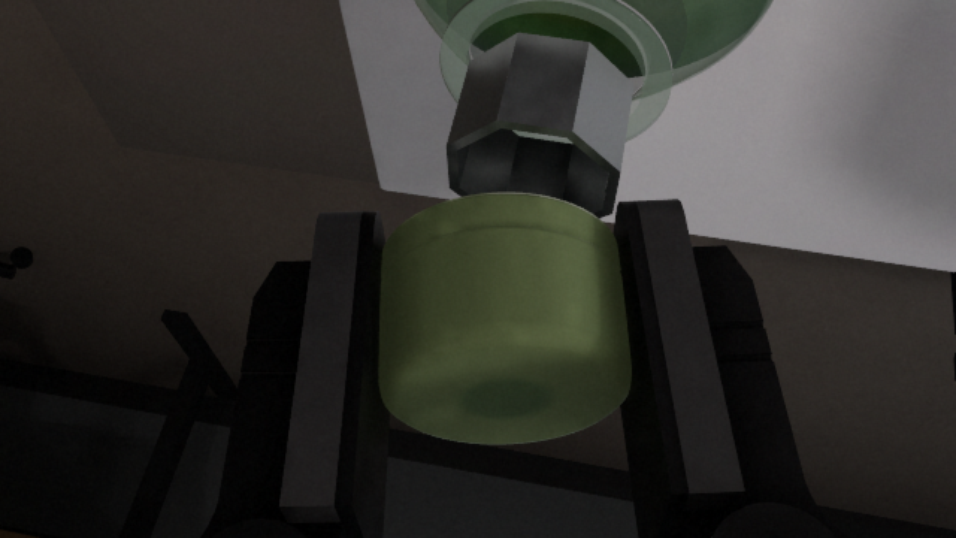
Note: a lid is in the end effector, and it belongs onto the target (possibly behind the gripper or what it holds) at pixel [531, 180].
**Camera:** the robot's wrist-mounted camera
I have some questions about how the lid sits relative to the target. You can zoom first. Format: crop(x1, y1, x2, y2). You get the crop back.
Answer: crop(290, 0, 770, 480)
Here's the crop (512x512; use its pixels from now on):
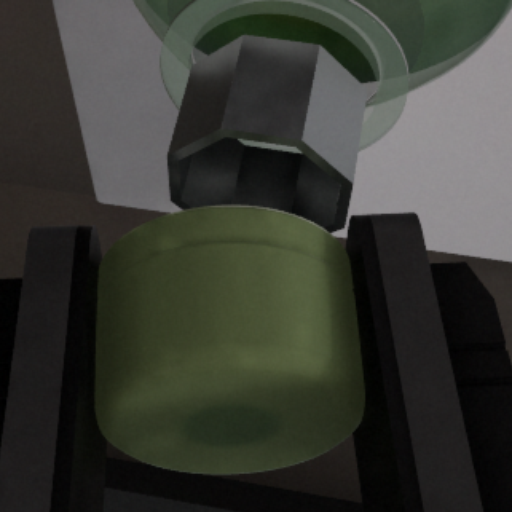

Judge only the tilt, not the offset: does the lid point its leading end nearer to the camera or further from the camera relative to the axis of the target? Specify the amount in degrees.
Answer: Further, 4 degrees

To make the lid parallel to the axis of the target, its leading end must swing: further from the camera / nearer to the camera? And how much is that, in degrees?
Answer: Nearer, 4 degrees

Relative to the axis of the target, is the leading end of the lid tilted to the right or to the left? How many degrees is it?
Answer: Left, 13 degrees
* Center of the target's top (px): (257, 192)
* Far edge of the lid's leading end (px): (213, 345)
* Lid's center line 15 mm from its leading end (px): (229, 400)
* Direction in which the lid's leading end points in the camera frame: [-0.03, -0.84, 0.55]
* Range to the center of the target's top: 11.9 cm
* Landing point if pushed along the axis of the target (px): (244, 190)
